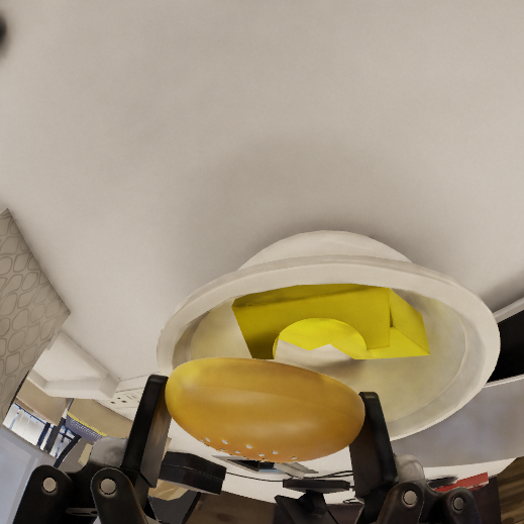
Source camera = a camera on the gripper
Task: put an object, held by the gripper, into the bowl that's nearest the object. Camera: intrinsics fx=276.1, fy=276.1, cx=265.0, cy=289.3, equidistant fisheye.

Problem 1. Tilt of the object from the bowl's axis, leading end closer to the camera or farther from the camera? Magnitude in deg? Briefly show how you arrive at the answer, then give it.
Leading end at (264, 403)
20 mm back along its center line: (255, 454)
If it were straight, that would be at (257, 453)
The difference has a component of 1.1 px farther from the camera
At about 0.73 px/mm, that's 1.1 / 0.73 = 1.5 mm
Its rear end leans asin(1.5 / 20) = 4° that way, so its leading end points closer to the camera
Answer: Closer, 4 degrees
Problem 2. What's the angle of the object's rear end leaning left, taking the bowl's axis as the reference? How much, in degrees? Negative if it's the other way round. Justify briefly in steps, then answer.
Leading end at (264, 403)
20 mm back along its center line: (255, 454)
If it were straight, that would be at (257, 453)
The difference has a component of 2.0 px left
At about 2.89 px/mm, that's 2.0 / 2.89 = 0.7 mm
Its rear end leans asin(0.7 / 20) = 2° that way, so its leading end points right
Answer: 2
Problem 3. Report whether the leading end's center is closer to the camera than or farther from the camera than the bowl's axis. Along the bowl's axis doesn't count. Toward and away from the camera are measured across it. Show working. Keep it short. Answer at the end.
Leading end at (264, 403), bowl at (327, 402)
Gap along the axis ≈ 10.7 mm
Pushed straight in, it lands at (268, 379)
Its miss has a component of 19.4 px closer to the camera
Scale that way ≈ 1.06 px/mm
Offset = 19.4 / 1.06 = 18.3 mm
Answer: Closer
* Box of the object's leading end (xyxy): [170, 354, 364, 429]
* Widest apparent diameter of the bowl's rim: 309 px
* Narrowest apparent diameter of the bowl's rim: 160 px
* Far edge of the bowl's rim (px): (315, 444)
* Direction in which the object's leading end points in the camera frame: [0.16, -0.72, 0.68]
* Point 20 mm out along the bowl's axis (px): (326, 444)
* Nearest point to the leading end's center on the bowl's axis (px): (327, 424)
